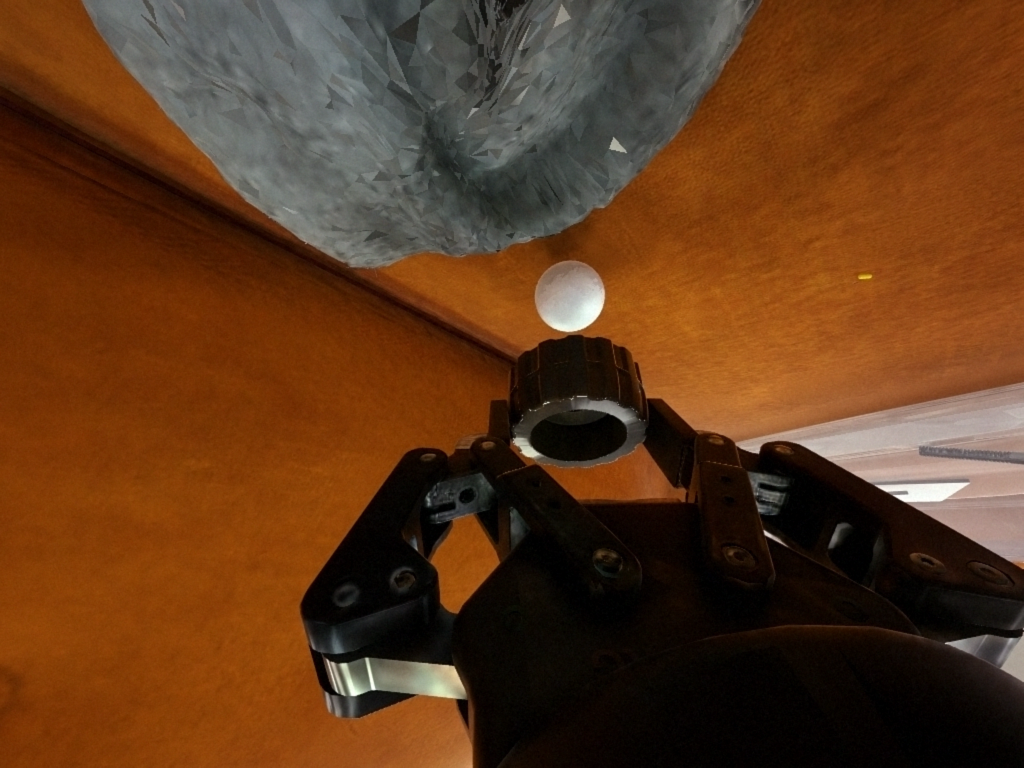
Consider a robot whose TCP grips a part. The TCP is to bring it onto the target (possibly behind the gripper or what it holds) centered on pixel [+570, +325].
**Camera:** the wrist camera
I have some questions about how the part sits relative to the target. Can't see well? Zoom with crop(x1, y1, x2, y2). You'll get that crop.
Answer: crop(460, 280, 650, 470)
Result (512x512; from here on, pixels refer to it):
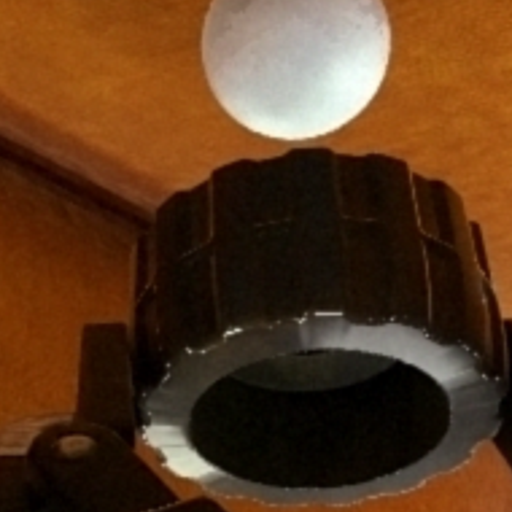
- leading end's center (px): (302, 272)
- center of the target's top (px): (298, 121)
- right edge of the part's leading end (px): (482, 258)
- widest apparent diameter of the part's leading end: 355 px
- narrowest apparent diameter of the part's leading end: 227 px
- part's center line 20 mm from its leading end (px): (311, 365)
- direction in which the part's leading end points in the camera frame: [0.03, -0.77, 0.64]

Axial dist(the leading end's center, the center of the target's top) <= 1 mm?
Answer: no
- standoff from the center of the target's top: 34 mm
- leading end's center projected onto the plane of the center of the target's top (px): (294, 114)
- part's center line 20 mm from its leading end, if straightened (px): (307, 379)

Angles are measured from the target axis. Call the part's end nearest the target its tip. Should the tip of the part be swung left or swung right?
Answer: It should be swung right.

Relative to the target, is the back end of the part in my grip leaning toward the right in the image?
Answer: Yes

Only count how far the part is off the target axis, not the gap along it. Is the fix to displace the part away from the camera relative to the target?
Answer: Yes

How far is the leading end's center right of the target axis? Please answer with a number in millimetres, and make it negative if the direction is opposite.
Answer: -1

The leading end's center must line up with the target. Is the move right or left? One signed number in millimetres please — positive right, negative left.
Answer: 1

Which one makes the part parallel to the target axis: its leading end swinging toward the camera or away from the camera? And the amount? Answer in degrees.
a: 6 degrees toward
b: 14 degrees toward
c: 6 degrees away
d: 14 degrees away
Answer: b

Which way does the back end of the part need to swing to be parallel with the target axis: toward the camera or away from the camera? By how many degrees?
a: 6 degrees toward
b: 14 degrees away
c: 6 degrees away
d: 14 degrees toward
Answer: b
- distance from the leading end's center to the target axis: 3 mm
